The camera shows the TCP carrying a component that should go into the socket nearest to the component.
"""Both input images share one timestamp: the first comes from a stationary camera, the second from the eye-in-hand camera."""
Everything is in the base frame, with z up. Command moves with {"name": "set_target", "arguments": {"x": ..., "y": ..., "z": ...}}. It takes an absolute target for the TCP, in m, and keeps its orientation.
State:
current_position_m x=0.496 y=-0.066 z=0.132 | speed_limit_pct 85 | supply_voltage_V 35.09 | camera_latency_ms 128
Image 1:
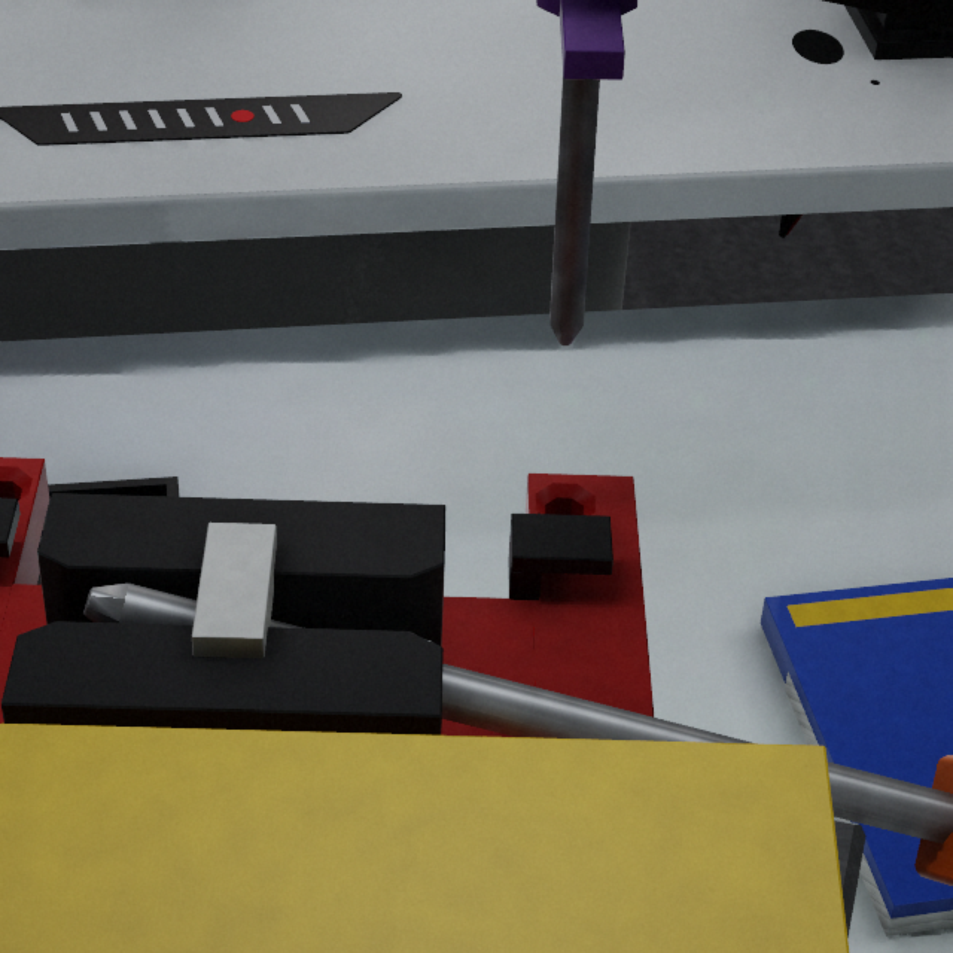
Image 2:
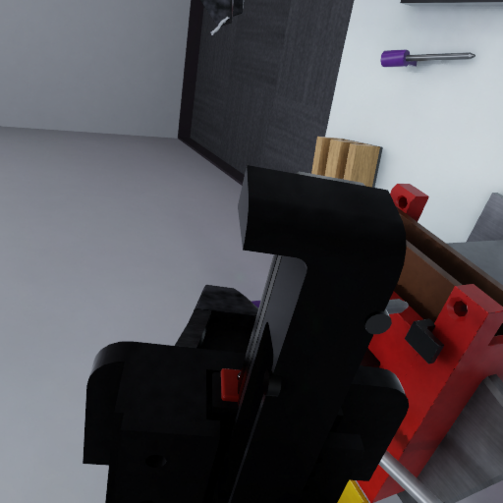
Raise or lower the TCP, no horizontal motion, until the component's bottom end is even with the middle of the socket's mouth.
{"name": "set_target", "arguments": {"x": 0.496, "y": -0.066, "z": 0.098}}
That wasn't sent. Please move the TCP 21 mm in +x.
{"name": "set_target", "arguments": {"x": 0.517, "y": -0.066, "z": 0.132}}
